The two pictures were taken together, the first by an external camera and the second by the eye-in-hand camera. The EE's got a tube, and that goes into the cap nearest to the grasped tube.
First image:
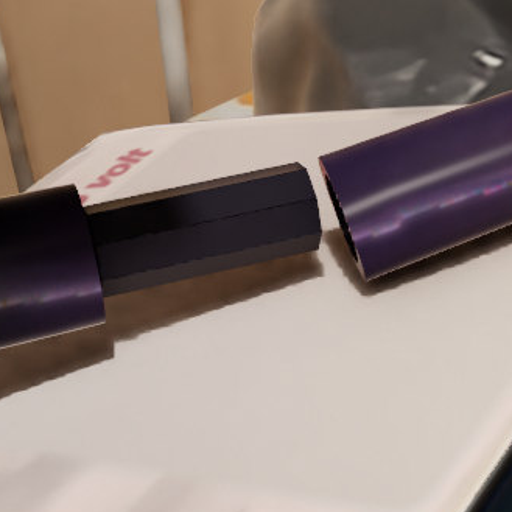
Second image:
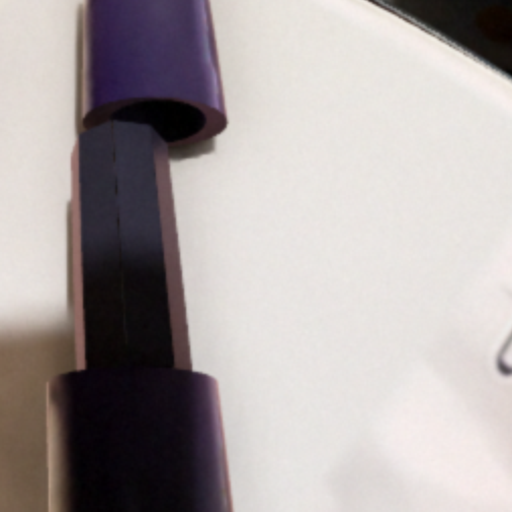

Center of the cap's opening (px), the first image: (342, 218)
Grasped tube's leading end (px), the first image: (308, 205)
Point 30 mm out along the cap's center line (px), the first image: (151, 287)
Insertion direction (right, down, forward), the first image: [0.93, -0.34, 0.14]
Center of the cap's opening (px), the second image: (156, 123)
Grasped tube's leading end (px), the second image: (118, 150)
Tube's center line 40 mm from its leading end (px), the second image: (138, 438)
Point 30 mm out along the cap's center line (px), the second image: (168, 333)
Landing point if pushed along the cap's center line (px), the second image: (117, 125)
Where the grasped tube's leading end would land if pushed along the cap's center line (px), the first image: (331, 196)
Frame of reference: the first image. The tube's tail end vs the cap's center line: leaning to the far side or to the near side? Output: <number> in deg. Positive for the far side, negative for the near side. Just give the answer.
-10
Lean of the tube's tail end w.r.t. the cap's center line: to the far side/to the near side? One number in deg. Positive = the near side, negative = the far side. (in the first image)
10
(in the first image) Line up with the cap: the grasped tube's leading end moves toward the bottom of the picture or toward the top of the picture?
Down
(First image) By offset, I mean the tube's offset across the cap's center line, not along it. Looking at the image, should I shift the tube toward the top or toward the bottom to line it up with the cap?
Shift it toward the bottom of the image.
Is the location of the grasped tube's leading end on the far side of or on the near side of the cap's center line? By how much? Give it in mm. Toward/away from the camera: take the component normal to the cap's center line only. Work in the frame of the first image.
Far side, 4.2 mm
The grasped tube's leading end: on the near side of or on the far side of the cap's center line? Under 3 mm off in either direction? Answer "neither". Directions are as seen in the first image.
Far side
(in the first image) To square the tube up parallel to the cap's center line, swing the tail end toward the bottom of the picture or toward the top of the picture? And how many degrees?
Down, 8 deg
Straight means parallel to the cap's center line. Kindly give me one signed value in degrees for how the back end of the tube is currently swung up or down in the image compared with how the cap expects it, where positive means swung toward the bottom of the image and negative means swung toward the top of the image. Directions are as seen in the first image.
-8°
